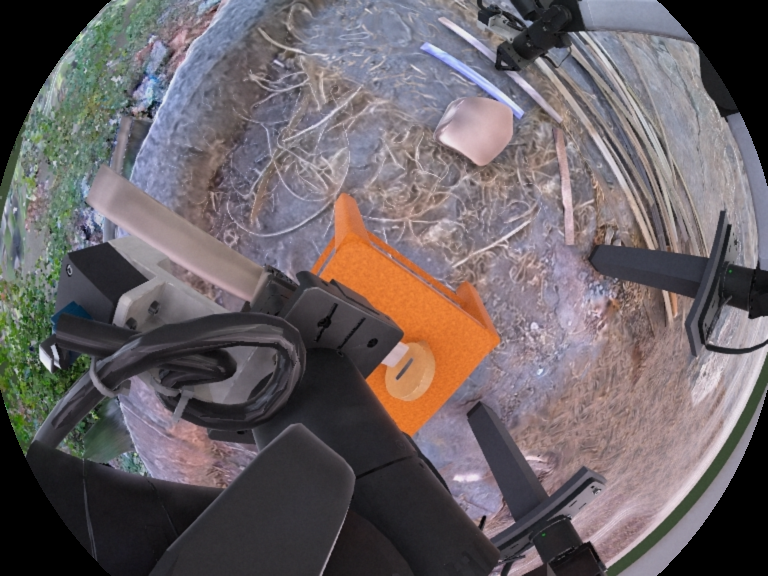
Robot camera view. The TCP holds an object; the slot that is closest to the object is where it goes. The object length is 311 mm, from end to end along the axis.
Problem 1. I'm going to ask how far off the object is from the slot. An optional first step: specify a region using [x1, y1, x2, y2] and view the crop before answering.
[350, 320, 450, 420]
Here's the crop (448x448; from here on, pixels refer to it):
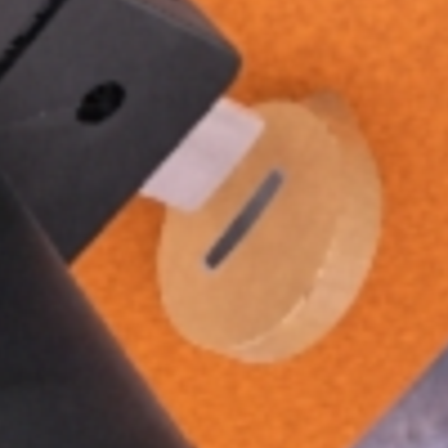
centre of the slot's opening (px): (243,222)
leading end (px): (226,165)
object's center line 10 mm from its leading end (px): (198,153)
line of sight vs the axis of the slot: 51°
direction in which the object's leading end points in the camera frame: [0.66, 0.45, 0.60]
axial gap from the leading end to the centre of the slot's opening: 1.55 cm
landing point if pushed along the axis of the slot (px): (272,186)
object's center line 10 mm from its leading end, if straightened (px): (194,151)
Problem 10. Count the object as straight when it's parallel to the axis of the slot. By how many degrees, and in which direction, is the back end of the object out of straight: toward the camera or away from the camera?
9°, toward the camera
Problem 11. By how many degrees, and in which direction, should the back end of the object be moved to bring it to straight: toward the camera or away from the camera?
9°, away from the camera
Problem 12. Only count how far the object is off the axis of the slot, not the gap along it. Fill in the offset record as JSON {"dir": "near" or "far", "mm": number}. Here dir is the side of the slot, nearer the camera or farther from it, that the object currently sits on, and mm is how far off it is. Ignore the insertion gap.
{"dir": "near", "mm": 4.6}
